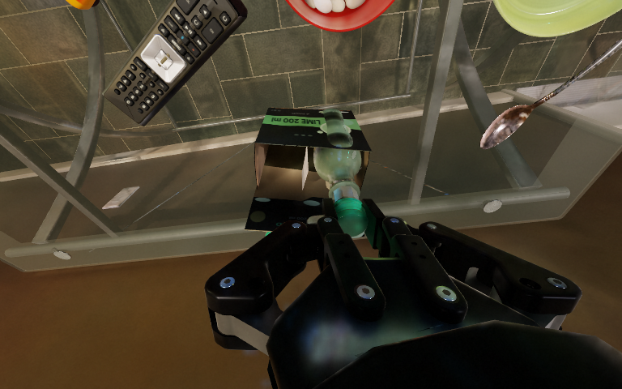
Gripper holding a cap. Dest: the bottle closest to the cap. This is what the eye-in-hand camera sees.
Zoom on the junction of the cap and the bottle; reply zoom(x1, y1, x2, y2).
zoom(290, 150, 390, 250)
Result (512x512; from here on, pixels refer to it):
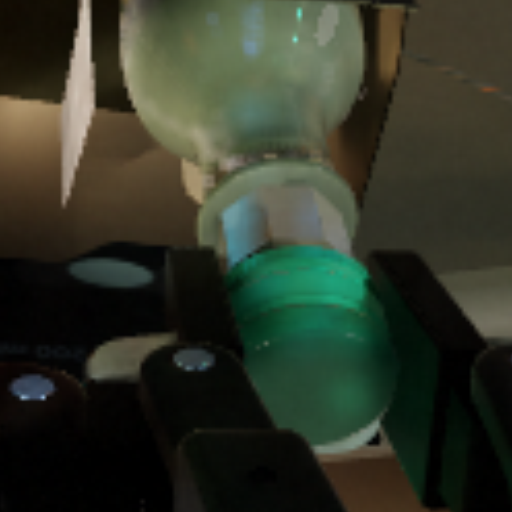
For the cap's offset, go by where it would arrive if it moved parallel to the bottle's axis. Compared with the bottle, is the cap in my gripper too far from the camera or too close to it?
It's too close to the camera.
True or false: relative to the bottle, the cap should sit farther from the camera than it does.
True
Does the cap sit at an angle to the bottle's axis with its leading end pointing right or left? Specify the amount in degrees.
0°
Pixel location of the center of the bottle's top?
x=290, y=287
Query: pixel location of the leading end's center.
x=291, y=309
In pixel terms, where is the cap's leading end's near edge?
x=278, y=245
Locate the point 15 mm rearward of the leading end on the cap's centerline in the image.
x=306, y=385
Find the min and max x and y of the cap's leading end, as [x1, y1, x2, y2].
[205, 243, 378, 368]
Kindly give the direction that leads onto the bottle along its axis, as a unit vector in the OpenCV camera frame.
[-0.01, -0.64, 0.77]
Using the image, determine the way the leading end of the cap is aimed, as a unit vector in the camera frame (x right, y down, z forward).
[-0.01, -0.65, 0.76]
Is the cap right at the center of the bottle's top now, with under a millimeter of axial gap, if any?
no
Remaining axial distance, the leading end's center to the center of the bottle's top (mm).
6.5 mm
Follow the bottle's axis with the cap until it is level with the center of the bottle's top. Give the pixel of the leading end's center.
x=285, y=279
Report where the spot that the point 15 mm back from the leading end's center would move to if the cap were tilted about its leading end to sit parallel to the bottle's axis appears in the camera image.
x=307, y=385
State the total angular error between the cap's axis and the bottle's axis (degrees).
1°
